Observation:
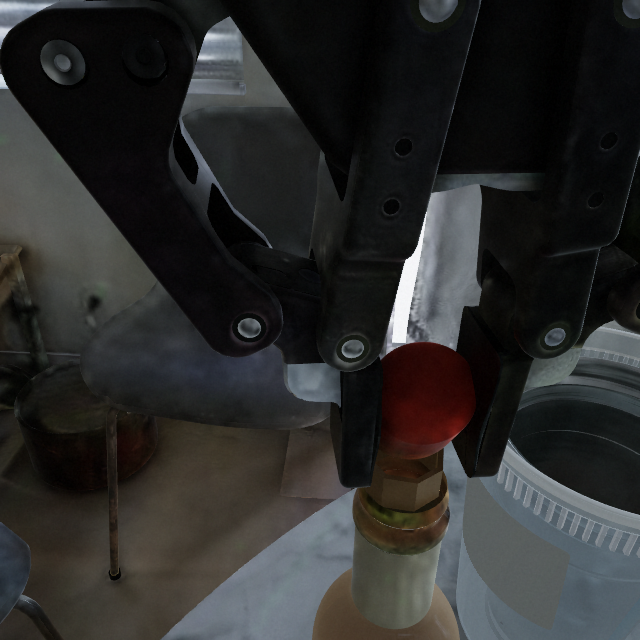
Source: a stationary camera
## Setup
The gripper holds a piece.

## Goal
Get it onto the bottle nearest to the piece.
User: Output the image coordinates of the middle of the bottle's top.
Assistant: (403, 452)
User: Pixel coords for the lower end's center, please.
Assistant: (410, 409)
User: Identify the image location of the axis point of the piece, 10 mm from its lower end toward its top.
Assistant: (418, 395)
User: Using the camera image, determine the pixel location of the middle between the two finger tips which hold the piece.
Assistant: (409, 453)
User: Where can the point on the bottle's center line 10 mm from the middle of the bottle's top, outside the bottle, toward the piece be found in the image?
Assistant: (407, 422)
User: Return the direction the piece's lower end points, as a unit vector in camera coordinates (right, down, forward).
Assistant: [-0.05, 0.46, 0.89]
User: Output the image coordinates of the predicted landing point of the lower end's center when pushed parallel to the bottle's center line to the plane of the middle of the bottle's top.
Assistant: (405, 449)
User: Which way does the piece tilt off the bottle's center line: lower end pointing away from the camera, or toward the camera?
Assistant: away
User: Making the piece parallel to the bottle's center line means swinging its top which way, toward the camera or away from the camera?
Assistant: away
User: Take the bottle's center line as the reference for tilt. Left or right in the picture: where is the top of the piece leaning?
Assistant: Right
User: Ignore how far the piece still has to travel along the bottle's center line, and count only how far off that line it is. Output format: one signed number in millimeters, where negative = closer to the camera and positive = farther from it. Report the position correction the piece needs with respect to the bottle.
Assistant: -1.1
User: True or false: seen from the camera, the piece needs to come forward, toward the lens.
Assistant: True
